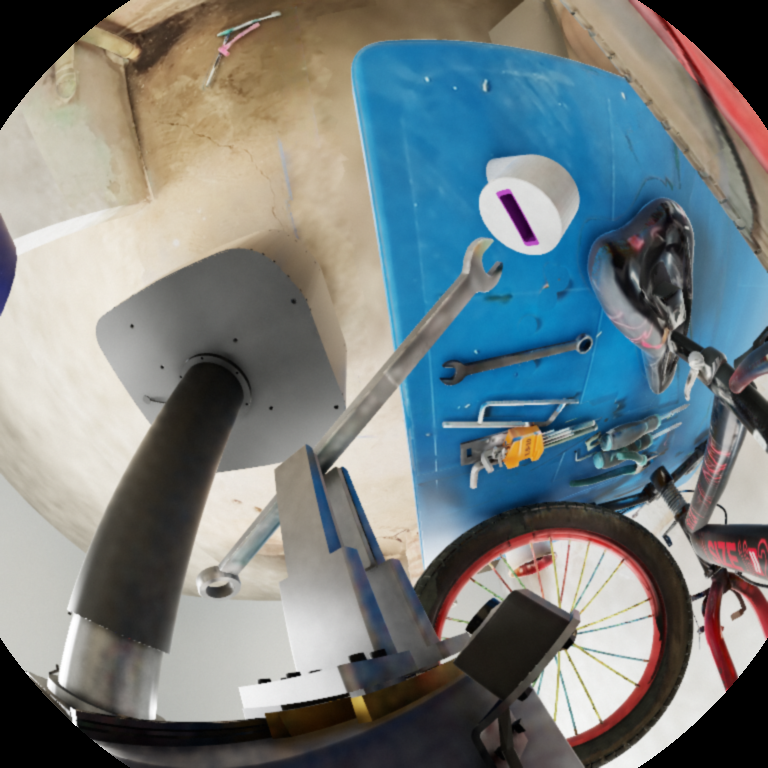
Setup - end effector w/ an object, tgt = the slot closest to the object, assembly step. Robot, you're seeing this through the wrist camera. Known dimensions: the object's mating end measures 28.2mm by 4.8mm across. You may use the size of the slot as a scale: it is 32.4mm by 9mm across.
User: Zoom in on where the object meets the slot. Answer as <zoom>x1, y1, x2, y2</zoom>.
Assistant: <zoom>300, 180, 560, 440</zoom>
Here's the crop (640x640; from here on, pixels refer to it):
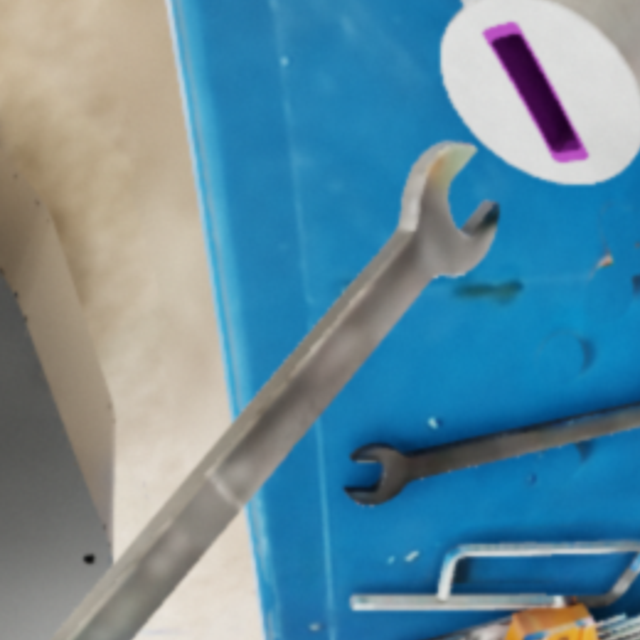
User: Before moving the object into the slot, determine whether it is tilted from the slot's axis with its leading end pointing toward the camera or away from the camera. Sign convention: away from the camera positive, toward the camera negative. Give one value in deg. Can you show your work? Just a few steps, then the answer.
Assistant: Leading end at x=481, y=175
50 mm back along its center line: x=348, y=334
If it were straight, that would be at x=355, y=331
The difference has a component of 7.1 px away from the camera
At about 2.4 px/mm, that's 7.1 / 2.4 = 3.0 mm
Its back end leans asin(3.0 / 50) = 3° that way, so its leading end points toward the camera
=> -3
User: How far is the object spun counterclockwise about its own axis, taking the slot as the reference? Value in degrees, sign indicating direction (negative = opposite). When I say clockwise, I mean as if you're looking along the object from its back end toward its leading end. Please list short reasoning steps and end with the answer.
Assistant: Across its leading end, its midline runs from x=466, y=139 to x=495, y=209
Matched to the slot, that would run from x=459, y=139 to x=502, y=209
So it's rolled about 12° clockwise
=> -12
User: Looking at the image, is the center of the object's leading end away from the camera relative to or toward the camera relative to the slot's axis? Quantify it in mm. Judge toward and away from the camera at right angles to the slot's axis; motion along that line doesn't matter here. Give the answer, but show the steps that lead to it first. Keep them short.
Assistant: Leading end at x=481, y=175, slot at x=537, y=94
Gap along the axis ≈ 29.7 mm
Pushed straight in, it lands at x=537, y=106
Its miss has a component of 9.6 px away from the camera
Scale that way ≈ 3.01 px/mm
Offset = 9.6 / 3.01 = 3.2 mm
=> 3.2 mm away
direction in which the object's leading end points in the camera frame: [0.64, -0.76, 0.13]
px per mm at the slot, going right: 4.4
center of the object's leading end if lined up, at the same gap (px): x=481, y=163
